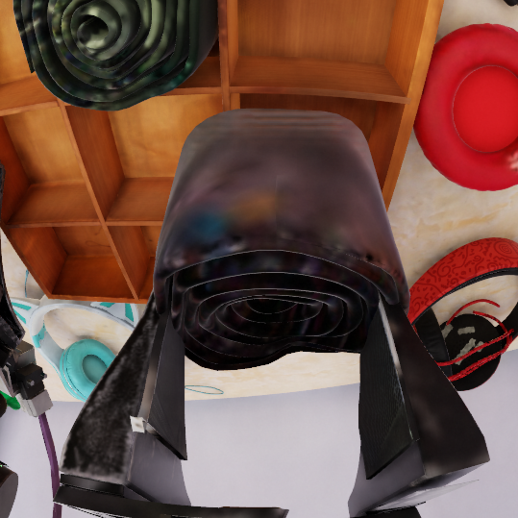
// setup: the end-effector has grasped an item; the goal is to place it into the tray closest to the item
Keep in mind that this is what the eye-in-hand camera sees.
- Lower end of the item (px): (274, 185)
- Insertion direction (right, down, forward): [-0.03, -0.76, 0.65]
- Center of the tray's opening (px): (312, 167)
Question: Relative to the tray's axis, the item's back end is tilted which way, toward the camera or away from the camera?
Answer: Away
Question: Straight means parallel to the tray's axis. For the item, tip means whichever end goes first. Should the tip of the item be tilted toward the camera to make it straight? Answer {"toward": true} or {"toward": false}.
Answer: {"toward": false}
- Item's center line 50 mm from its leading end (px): (275, 281)
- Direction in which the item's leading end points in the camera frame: [-0.03, -0.82, 0.57]
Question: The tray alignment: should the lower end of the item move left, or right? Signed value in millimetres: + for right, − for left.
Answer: 18.7
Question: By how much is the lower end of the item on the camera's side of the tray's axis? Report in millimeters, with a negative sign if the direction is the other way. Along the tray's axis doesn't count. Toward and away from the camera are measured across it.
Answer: 9.2
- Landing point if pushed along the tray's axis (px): (274, 154)
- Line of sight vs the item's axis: 43.7 degrees
